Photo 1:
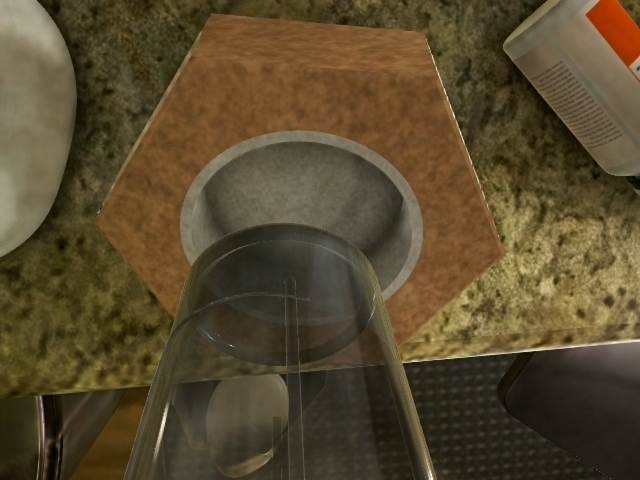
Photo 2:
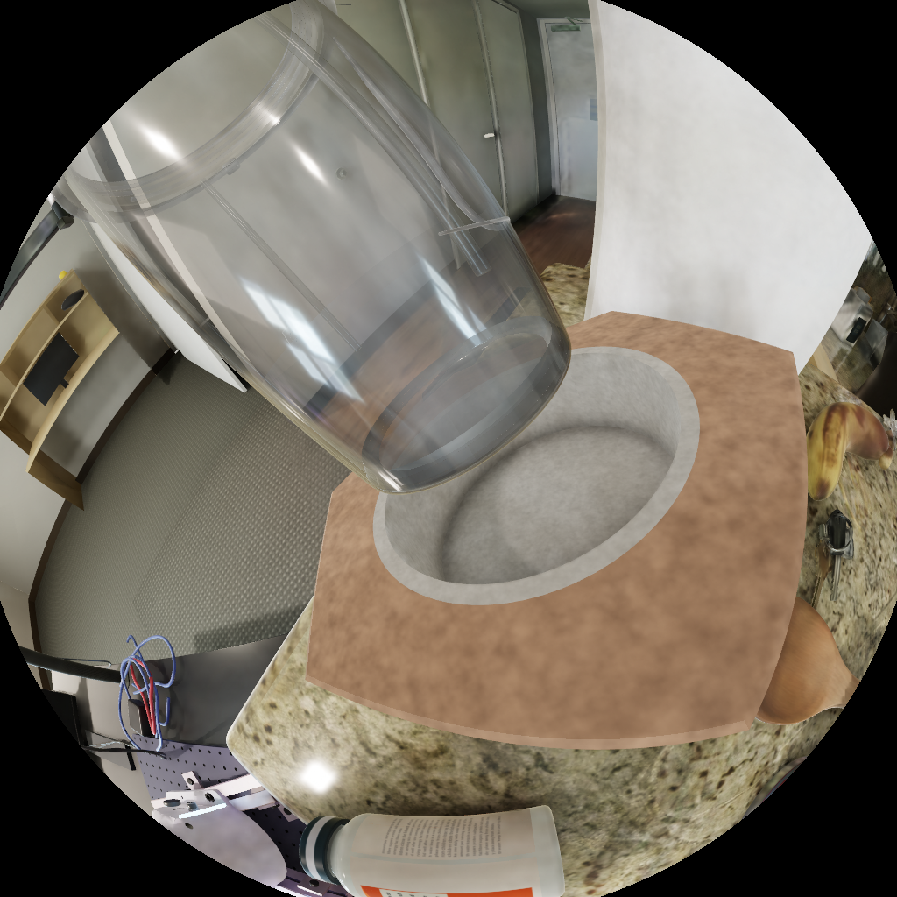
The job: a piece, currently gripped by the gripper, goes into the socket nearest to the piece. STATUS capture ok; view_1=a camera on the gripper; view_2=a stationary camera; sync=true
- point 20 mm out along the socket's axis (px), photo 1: [299, 275]
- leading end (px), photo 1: [282, 293]
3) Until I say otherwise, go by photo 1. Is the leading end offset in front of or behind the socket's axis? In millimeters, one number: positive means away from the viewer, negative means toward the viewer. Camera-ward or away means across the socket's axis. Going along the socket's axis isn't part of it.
+20.8
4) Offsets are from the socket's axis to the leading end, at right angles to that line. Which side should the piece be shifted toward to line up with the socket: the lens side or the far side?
the lens side
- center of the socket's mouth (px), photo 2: [515, 436]
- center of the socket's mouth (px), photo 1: [301, 239]
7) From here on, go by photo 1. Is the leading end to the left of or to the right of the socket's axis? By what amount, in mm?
5.6 mm left
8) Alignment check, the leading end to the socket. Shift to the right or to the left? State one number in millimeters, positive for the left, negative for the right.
-5.6
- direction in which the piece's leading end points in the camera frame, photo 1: [-0.05, -0.65, 0.76]
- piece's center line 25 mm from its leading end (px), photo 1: [282, 345]
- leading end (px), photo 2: [464, 403]
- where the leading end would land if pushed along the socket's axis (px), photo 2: [474, 419]
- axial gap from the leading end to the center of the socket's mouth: 6.5 mm
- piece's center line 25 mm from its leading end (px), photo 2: [411, 336]
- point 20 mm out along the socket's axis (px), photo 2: [476, 369]
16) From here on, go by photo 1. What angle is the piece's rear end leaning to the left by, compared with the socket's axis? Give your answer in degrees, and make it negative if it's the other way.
-4.1
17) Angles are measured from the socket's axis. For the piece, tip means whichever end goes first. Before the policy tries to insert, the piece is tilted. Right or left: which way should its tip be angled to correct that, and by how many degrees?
Right, 4.1 degrees
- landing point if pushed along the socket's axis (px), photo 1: [283, 281]
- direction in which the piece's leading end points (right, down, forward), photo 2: [0.59, 0.68, 0.44]
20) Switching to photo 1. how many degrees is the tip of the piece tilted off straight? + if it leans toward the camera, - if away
+3.1°
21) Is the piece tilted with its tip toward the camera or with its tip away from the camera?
It's tilted 3.1° with its tip toward the camera.
